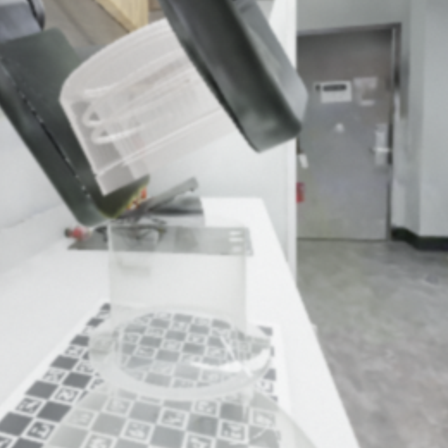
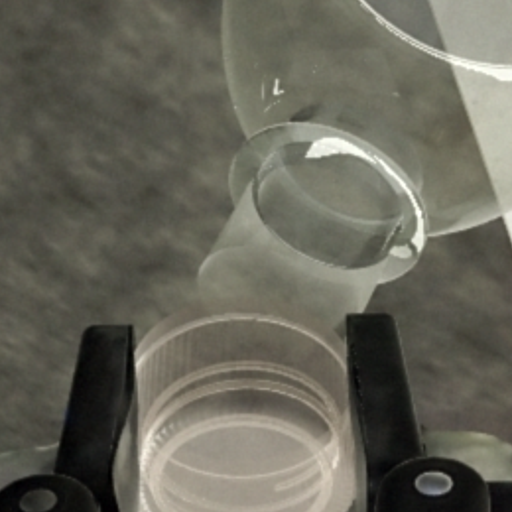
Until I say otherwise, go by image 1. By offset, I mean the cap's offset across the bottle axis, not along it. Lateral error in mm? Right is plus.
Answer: 1.5 mm
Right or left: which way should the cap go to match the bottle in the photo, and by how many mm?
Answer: Left, 1.5 mm
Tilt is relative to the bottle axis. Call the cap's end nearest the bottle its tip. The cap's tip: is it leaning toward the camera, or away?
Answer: toward
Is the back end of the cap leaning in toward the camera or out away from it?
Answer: away
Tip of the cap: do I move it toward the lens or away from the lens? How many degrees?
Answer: Away from the lens, 3°
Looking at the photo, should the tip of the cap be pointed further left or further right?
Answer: It should be pointed further left.
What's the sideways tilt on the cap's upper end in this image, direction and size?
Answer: Left, 25°
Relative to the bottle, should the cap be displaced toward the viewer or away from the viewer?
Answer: Toward the viewer
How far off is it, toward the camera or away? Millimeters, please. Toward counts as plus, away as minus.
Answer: -2.9 mm
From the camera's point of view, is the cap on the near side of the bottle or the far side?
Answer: The far side.
